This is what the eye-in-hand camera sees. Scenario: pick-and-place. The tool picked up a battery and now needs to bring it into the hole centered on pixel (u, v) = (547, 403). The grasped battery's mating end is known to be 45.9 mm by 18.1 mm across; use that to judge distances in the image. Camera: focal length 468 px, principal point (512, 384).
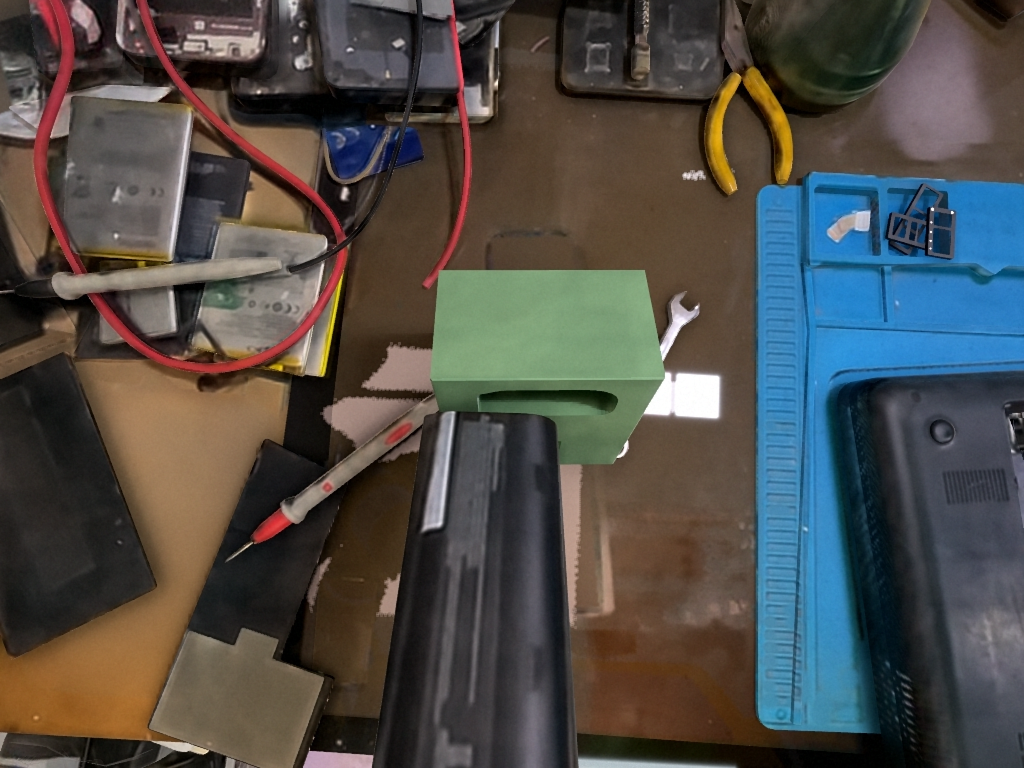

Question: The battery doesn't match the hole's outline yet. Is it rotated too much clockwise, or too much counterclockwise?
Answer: It's rotated too much clockwise.
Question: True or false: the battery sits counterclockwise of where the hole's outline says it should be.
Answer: False.
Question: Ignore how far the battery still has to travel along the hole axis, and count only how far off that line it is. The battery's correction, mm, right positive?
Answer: 19.3 mm
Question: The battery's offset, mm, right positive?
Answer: -19.3 mm
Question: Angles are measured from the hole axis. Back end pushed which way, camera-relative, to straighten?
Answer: Away from the camera.
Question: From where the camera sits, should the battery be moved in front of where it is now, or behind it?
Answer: in front
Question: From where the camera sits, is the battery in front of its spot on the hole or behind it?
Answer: behind
